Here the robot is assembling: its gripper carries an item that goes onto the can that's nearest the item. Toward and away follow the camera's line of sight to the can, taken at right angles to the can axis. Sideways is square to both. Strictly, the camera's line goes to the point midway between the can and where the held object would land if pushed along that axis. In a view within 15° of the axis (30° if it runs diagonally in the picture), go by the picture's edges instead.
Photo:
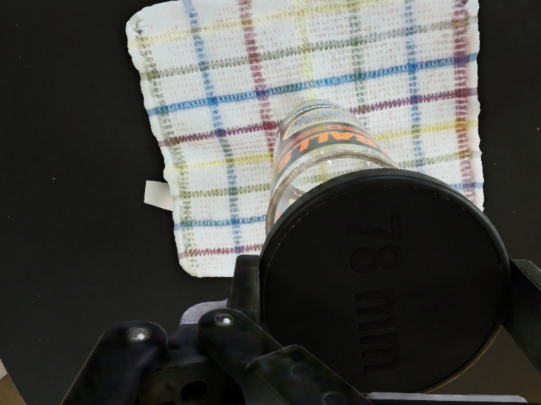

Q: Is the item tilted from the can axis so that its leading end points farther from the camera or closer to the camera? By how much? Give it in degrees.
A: Farther, 0.3 deg
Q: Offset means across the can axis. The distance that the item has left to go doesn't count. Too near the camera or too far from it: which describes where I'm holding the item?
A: Too near the camera.
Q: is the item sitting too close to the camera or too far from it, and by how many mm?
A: too close to the camera, 8.3 mm
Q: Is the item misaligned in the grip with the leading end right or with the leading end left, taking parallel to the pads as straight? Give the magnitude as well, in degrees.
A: Left, 0.1 deg
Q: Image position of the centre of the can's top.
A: (345, 229)
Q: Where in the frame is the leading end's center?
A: (376, 285)
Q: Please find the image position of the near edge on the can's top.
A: (319, 155)
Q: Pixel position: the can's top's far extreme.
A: (368, 296)
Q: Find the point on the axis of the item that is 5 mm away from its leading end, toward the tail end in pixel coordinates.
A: (379, 292)
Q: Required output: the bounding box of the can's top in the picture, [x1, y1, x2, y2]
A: [265, 150, 426, 300]
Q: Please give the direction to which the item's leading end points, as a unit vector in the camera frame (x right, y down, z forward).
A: [0.02, -0.32, 0.95]
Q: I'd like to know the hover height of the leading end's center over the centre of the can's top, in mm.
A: 71.8 mm
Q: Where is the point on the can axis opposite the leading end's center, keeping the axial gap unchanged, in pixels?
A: (371, 310)
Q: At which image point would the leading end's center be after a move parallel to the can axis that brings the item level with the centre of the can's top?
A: (348, 210)
